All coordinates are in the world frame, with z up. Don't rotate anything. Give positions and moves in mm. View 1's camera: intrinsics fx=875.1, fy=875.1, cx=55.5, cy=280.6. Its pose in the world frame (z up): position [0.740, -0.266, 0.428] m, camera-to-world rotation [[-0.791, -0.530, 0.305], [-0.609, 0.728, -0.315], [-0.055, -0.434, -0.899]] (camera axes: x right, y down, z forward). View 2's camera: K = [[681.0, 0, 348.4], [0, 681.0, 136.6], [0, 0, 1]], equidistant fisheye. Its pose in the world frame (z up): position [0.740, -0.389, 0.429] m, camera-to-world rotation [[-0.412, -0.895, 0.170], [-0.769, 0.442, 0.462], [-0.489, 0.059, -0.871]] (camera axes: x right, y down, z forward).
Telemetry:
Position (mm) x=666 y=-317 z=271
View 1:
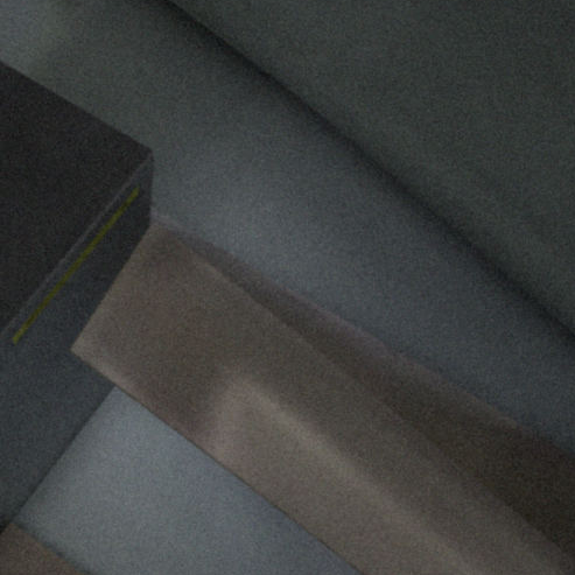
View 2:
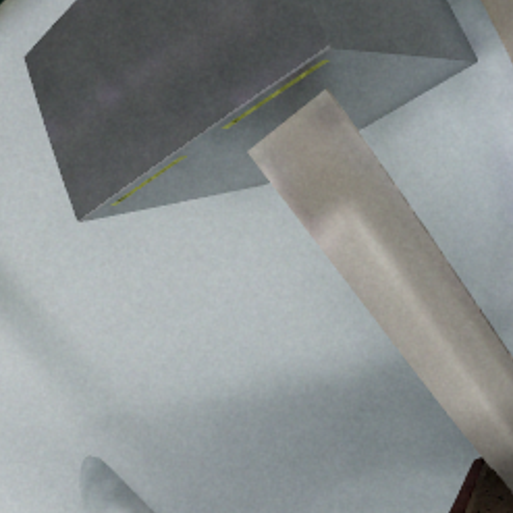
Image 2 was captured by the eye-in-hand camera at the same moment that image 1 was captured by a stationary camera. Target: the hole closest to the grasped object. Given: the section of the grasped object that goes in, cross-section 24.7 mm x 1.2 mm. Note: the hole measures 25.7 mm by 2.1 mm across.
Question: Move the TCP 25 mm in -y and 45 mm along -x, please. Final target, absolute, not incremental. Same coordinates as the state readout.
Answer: x=621 y=-342 z=271
